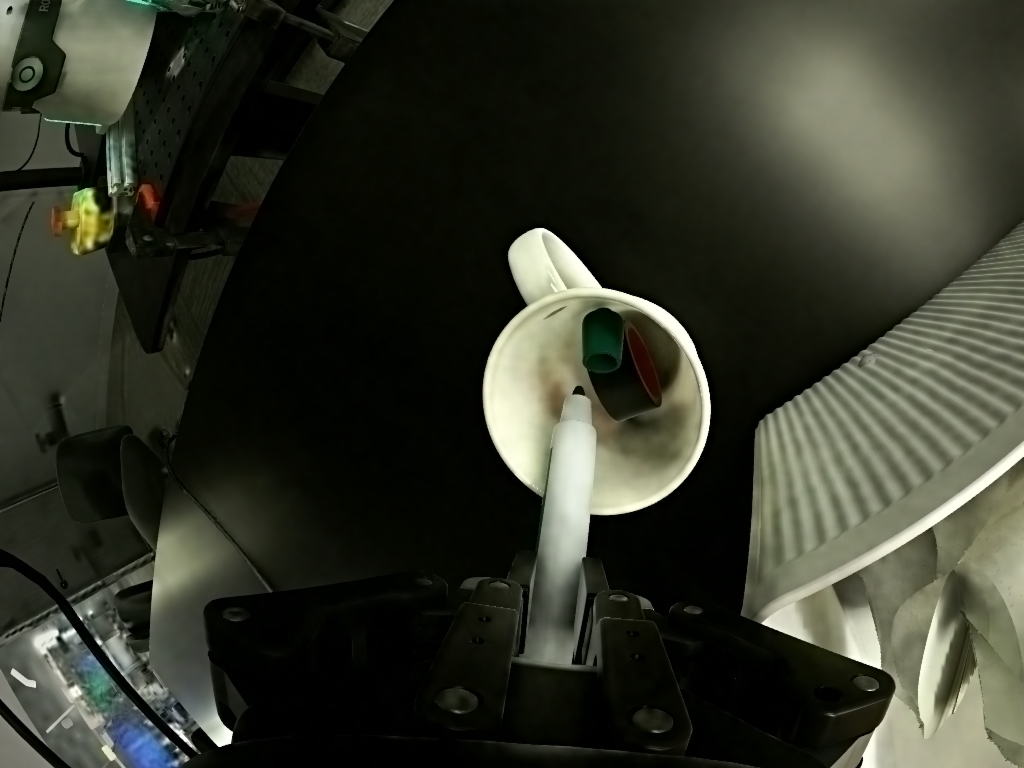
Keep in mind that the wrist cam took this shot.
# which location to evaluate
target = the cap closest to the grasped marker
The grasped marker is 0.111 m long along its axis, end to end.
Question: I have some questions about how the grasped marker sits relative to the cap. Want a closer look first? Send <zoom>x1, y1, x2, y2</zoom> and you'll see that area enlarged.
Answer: <zoom>510, 340, 680, 510</zoom>
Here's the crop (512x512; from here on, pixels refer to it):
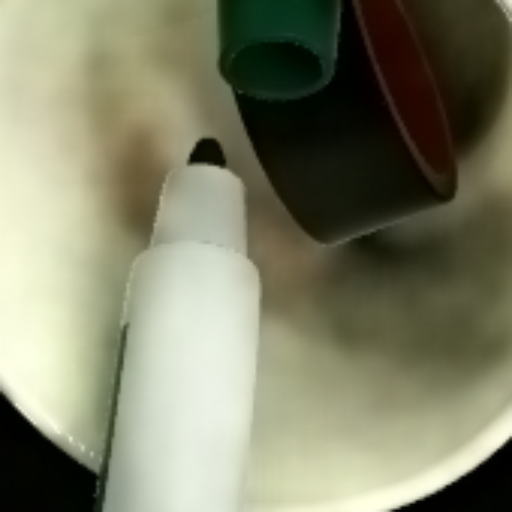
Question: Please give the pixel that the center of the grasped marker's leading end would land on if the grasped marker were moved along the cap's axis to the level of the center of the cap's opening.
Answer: (215, 84)
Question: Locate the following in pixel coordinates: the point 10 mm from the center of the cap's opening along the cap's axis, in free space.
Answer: (271, 129)
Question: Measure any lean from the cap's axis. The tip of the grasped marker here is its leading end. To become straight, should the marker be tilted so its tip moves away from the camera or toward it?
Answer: It should be tilted so its tip moves toward the camera.
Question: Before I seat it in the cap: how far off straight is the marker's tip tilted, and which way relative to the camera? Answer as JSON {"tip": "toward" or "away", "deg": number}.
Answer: {"tip": "away", "deg": 3}
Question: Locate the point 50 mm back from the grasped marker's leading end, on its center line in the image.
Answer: (172, 479)
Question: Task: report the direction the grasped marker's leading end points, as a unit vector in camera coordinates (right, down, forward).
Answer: [0.16, -0.81, 0.56]
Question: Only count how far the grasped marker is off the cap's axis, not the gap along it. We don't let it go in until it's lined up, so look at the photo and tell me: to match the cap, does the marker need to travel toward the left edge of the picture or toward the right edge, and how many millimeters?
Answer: Toward the right edge, 8 mm
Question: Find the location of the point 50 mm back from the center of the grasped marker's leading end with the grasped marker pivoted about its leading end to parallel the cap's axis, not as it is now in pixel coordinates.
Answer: (165, 484)
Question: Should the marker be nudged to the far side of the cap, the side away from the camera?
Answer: No
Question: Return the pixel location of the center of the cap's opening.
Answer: (276, 69)
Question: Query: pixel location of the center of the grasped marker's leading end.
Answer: (208, 142)
